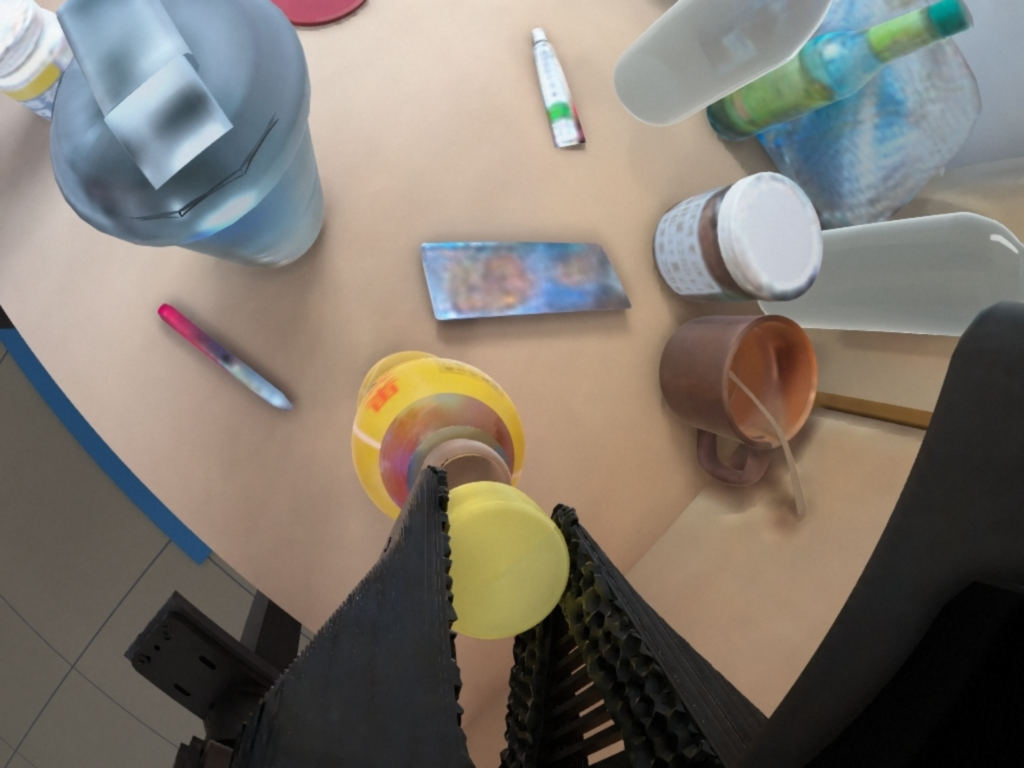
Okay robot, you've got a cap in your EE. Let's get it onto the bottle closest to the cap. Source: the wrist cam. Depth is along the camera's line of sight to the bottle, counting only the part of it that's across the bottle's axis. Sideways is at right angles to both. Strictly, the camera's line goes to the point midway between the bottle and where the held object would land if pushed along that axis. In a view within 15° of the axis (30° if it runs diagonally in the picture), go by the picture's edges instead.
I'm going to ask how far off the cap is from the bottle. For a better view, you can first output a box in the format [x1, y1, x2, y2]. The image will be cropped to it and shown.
[300, 370, 590, 660]
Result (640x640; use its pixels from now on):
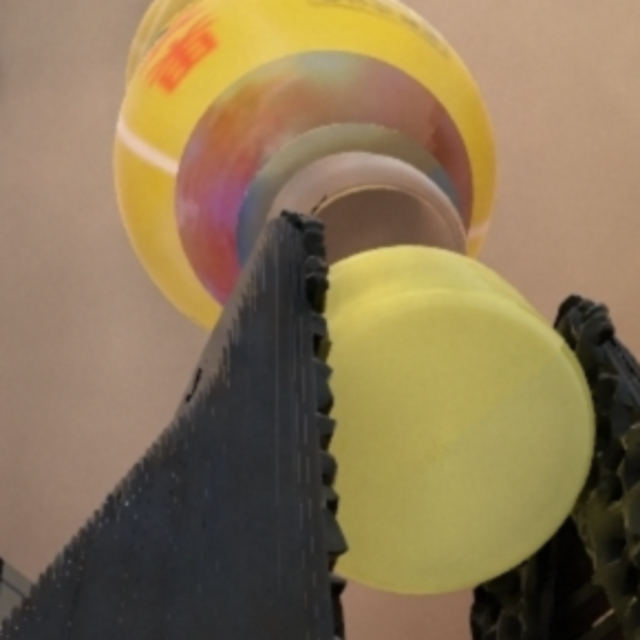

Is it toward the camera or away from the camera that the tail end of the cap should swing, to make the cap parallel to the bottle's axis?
Away

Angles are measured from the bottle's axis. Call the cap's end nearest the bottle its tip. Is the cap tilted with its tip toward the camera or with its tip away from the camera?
It's tilted 5° with its tip away from the camera.

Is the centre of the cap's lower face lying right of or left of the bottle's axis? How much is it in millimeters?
Left, 5 mm

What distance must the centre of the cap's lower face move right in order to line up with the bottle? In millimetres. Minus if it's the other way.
5
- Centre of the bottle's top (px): [374, 270]
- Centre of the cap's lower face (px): [402, 392]
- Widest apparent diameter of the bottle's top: 193 px
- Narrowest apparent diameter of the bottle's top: 178 px
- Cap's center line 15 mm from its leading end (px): [434, 445]
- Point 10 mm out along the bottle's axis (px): [390, 295]
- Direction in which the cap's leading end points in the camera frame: [-0.24, -0.02, 0.97]
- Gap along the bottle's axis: 35 mm
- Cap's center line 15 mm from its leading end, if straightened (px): [441, 457]
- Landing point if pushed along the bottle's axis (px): [341, 285]
